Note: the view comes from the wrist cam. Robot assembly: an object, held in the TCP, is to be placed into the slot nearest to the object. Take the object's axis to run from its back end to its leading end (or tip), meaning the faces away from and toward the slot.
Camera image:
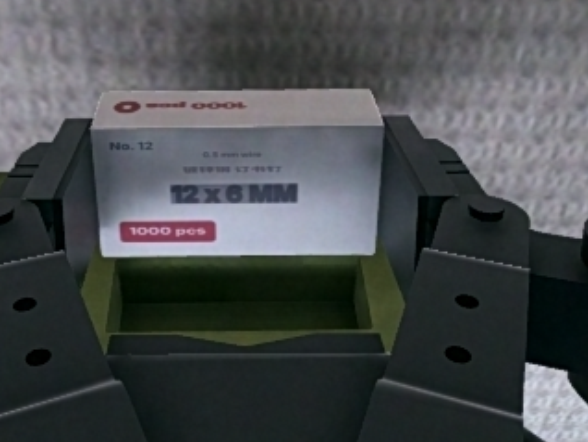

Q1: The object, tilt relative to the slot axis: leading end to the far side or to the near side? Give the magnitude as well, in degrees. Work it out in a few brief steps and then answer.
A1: If it were straight, the object would be seen about 40° from end-on
It's seen about 52° from end-on
Its back end leans 52 - 40 = 12° to the far side, so its leading end points to the near side
Final answer: Near side, 12°

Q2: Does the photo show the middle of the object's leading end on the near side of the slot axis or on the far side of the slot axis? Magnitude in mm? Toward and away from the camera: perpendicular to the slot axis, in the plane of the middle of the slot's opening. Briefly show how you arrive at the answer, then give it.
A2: Leading end at [237, 232], slot at [238, 292]
Gap along the axis ≈ 27.3 mm
Pushed straight in, it lands at [238, 312]
Its miss has a component of 20.0 px to the near side
Scale that way ≈ 3.75 px/mm
Offset = 20.0 / 3.75 = 5.3 mm
Final answer: Near side, 5.3 mm

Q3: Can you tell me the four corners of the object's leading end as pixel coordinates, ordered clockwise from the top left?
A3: [111, 212], [362, 209], [375, 255], [101, 257]

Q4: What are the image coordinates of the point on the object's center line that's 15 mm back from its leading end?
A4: [237, 172]

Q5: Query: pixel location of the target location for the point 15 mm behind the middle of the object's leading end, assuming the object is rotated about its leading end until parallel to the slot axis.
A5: [236, 182]
